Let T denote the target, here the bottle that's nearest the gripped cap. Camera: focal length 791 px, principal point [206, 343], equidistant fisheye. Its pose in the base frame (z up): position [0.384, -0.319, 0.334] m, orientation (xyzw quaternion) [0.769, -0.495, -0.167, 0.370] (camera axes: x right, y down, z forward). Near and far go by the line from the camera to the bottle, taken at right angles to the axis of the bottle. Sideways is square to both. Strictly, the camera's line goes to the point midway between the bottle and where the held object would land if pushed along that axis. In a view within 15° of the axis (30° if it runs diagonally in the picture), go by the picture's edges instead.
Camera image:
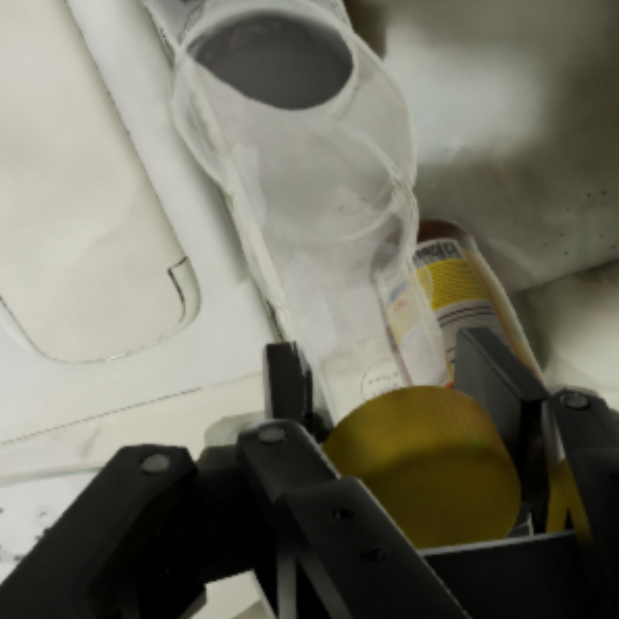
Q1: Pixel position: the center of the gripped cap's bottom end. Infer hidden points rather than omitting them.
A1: [408, 461]
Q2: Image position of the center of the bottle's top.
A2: [377, 372]
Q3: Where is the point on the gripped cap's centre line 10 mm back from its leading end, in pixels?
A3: [420, 497]
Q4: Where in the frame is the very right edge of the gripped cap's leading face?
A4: [495, 431]
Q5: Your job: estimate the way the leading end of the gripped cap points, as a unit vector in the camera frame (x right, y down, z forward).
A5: [-0.02, -0.51, 0.86]
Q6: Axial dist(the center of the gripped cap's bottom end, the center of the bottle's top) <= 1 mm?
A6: No
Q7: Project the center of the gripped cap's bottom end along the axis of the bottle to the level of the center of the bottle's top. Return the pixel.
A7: [385, 389]
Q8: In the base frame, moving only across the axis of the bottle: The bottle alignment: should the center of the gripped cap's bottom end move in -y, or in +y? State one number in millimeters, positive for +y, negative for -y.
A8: 4.9
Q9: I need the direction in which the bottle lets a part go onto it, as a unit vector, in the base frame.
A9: [0.00, 0.00, -1.00]
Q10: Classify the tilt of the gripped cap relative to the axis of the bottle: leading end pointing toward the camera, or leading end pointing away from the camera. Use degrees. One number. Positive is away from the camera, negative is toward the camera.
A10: 17.5
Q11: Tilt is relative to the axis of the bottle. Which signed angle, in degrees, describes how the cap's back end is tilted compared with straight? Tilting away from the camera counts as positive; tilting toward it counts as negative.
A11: -17.5°
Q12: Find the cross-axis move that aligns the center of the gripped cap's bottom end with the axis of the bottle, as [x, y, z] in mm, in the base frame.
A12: [4.0, 4.9, 0.0]
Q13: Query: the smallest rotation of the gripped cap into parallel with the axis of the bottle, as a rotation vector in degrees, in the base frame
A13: [12, -13, 0]
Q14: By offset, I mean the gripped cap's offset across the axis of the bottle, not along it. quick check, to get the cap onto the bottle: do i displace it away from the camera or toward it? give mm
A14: toward the camera, 6.3 mm
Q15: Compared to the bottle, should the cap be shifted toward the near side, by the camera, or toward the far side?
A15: Toward the near side, 6.3 mm.
